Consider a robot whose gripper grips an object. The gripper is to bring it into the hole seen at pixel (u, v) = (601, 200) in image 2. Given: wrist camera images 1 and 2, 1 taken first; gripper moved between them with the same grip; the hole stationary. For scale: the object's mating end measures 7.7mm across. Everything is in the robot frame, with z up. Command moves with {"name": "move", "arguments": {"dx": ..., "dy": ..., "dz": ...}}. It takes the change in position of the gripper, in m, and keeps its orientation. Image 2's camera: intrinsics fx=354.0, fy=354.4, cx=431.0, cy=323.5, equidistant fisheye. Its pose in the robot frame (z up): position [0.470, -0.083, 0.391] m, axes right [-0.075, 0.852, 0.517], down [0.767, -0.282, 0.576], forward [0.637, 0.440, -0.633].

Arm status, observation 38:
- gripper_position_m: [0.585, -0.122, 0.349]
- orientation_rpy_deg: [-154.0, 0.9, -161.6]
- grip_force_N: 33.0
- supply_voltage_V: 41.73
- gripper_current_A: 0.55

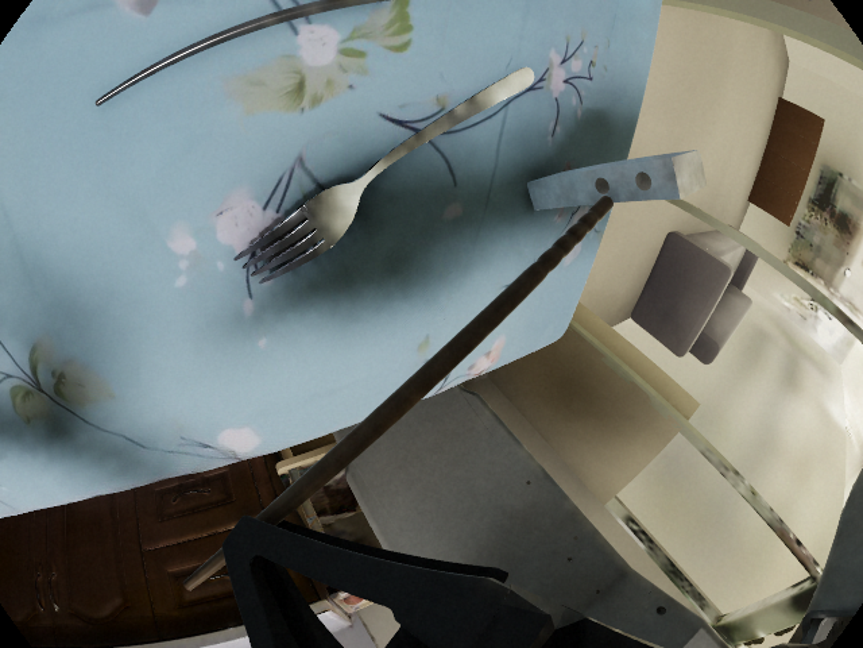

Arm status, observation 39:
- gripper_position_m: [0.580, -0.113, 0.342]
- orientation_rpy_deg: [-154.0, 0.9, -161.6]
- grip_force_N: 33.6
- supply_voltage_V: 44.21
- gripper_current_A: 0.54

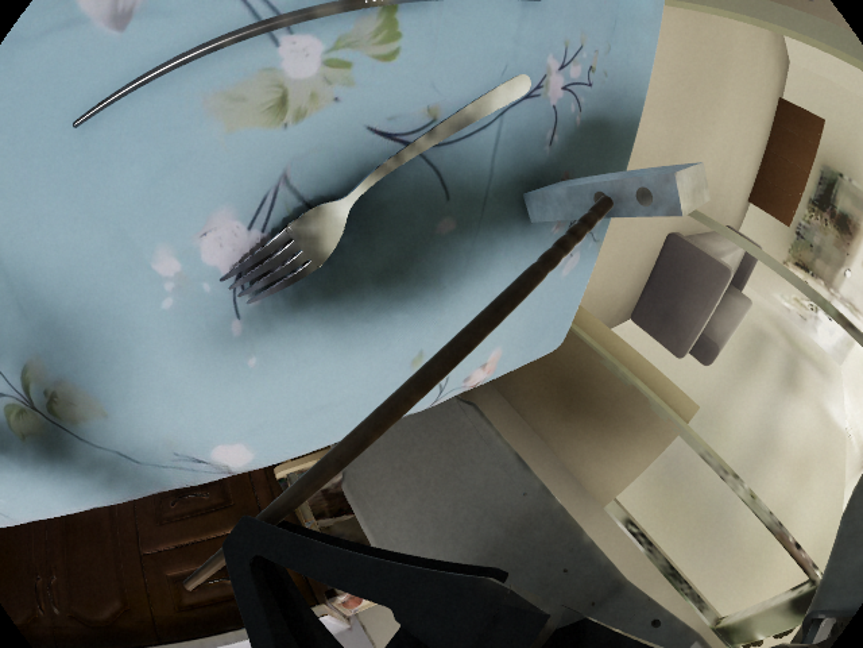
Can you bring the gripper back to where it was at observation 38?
{"name": "move", "arguments": {"dx": 0.005, "dy": -0.009, "dz": 0.007}}
